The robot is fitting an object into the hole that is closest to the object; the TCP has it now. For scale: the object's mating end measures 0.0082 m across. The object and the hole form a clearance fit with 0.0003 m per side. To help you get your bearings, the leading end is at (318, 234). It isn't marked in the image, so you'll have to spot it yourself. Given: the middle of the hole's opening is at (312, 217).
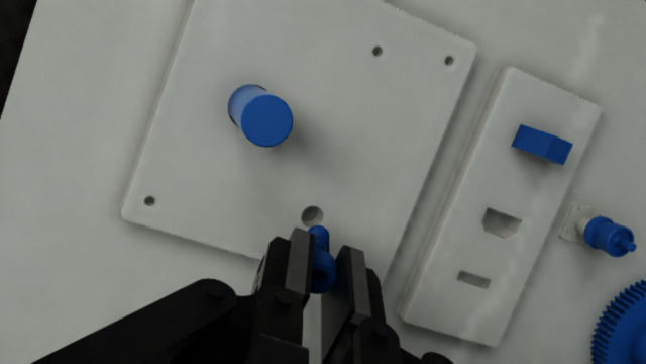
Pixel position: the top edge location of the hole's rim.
(312, 206)
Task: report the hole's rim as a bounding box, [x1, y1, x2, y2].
[301, 206, 323, 227]
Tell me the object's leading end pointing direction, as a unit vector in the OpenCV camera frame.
[0.00, -0.44, 0.90]
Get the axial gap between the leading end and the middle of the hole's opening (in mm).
16.7 mm
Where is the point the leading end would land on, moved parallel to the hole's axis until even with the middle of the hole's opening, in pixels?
(308, 221)
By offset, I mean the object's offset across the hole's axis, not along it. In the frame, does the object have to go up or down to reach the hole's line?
It has to go up in the frame.
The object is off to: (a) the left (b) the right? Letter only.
a
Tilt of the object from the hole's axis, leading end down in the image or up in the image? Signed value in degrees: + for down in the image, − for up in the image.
-13
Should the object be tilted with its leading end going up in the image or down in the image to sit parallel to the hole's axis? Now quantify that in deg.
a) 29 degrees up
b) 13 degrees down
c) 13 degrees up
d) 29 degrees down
b
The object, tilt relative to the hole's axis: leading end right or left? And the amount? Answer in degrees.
right, 13 degrees
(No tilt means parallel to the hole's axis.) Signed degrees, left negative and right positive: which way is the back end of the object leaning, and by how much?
-13°
